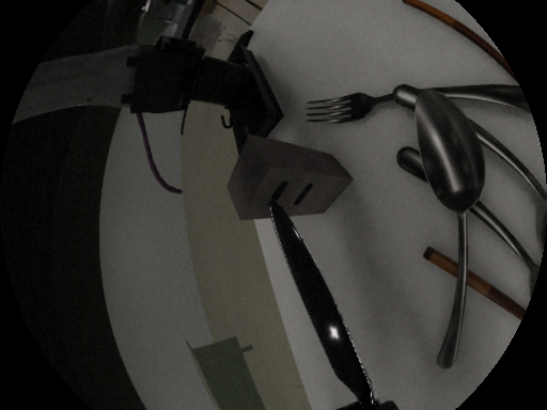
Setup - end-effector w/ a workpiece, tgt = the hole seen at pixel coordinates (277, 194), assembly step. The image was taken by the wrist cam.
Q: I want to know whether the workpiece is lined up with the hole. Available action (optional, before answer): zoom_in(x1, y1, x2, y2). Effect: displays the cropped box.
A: zoom_in(200, 130, 340, 270)
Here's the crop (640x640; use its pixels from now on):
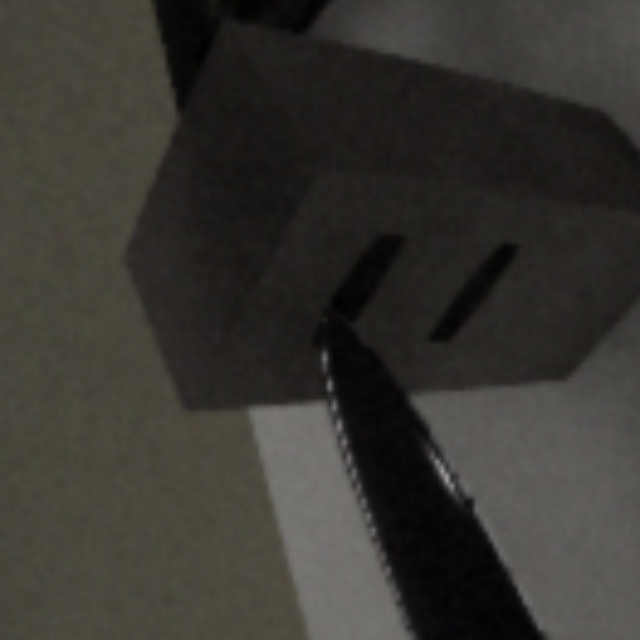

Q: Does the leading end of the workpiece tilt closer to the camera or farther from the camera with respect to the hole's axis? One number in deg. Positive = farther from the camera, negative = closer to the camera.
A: 4

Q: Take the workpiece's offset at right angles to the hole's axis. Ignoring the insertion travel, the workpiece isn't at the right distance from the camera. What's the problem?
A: It's too close to the camera.

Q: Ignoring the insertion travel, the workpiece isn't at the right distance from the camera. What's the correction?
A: Move it farther from the camera.

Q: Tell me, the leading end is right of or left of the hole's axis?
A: Left

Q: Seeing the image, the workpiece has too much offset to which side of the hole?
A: The left
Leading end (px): (323, 316)
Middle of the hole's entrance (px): (355, 293)
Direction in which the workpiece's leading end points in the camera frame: [-0.35, -0.74, 0.57]
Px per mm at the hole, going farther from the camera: 4.2
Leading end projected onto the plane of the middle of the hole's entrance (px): (307, 285)
